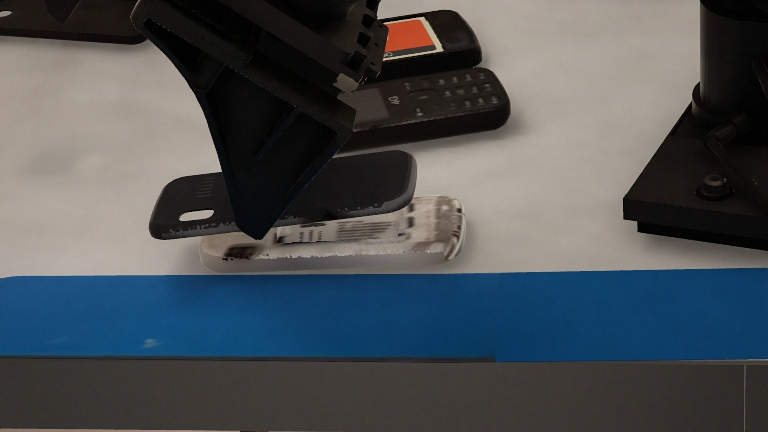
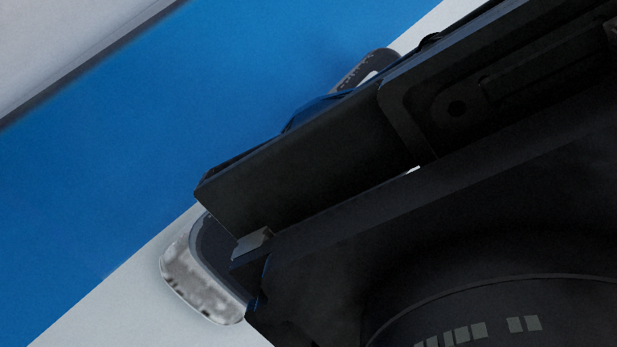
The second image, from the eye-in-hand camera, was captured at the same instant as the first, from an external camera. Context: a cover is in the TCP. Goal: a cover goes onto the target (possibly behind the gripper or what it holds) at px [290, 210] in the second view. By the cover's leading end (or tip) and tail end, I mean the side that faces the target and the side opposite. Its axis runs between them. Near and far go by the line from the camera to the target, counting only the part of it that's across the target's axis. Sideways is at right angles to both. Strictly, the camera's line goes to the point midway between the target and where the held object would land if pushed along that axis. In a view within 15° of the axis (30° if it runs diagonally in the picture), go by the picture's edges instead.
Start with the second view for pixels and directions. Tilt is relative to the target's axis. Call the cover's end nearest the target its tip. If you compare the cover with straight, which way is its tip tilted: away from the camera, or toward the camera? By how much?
Toward the camera, 2 degrees
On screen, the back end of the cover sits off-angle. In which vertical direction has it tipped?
Up
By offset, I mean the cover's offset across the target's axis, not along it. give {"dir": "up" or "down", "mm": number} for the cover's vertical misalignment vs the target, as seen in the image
{"dir": "up", "mm": 20.4}
